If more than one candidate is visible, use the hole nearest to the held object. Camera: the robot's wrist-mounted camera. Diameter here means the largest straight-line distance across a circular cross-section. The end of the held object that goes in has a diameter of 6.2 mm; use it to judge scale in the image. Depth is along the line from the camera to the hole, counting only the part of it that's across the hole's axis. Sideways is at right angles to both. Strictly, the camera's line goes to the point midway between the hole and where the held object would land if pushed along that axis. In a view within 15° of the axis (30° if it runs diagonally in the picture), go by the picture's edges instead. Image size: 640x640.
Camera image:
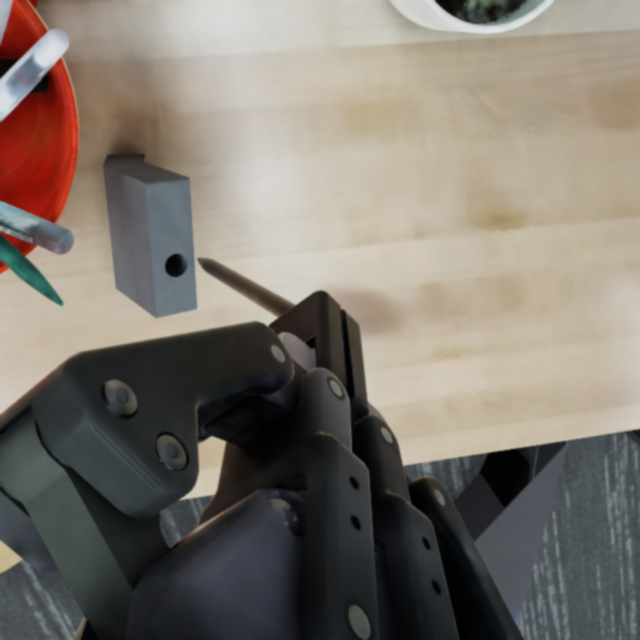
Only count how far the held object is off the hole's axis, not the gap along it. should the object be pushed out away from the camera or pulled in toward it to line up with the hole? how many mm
pulled in toward the camera, 7 mm
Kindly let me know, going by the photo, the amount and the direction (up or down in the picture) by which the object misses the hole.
Up, 7 mm
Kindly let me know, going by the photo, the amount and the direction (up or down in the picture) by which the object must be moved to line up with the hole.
Down, 7 mm
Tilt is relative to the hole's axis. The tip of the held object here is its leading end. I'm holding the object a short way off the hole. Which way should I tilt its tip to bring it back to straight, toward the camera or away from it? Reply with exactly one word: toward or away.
toward
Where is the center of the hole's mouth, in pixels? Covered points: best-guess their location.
(176, 265)
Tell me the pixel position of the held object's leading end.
(198, 259)
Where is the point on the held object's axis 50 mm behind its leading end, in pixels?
(229, 277)
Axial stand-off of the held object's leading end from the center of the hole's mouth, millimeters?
2 mm
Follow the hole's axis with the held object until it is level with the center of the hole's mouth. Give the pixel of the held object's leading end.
(196, 258)
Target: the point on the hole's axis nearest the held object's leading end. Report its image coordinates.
(178, 266)
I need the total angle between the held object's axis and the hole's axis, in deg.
15°
